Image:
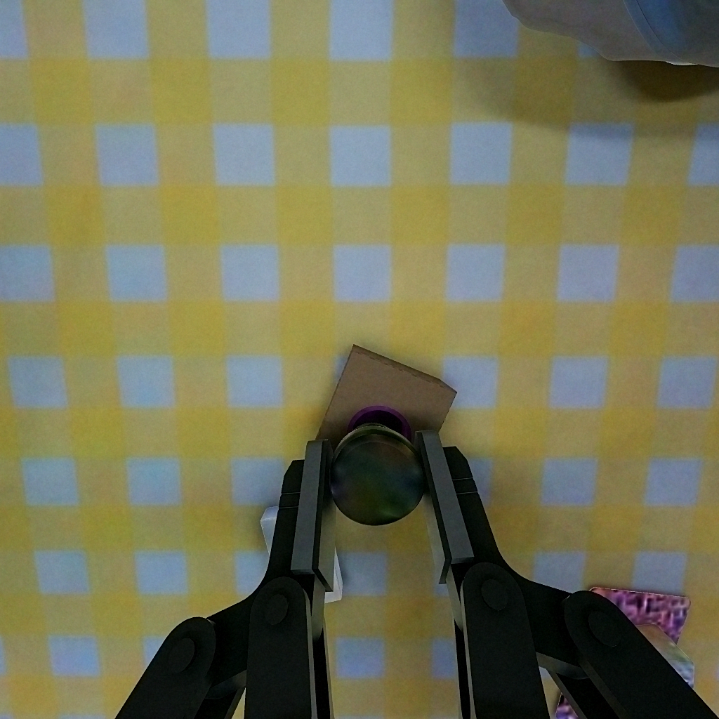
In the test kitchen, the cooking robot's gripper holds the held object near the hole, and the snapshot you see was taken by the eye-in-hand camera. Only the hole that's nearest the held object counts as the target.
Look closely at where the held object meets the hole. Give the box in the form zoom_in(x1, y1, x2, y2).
zoom_in(320, 370, 460, 510)
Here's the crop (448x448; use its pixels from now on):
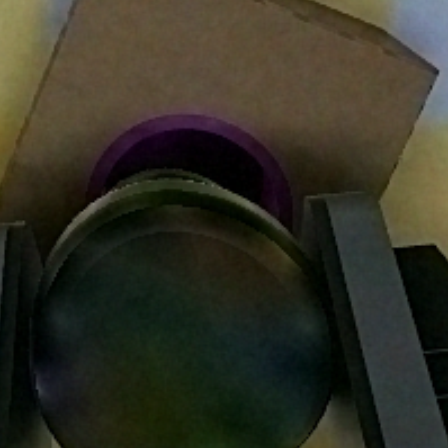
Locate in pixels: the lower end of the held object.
(171, 248)
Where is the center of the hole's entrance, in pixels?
(189, 213)
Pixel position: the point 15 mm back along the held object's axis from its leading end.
(172, 297)
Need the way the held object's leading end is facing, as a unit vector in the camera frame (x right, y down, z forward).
[0.03, -0.06, 1.00]
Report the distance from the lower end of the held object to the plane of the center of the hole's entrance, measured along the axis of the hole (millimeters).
7.7
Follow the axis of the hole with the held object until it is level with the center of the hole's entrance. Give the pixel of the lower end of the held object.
(168, 224)
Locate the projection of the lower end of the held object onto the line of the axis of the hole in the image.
(192, 237)
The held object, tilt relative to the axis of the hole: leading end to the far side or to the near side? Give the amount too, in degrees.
4° to the far side
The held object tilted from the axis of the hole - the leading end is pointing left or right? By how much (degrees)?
1° right
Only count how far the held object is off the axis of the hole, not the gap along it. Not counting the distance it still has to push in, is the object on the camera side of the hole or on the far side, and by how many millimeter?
On the far side, 1.1 mm.
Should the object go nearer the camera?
Yes
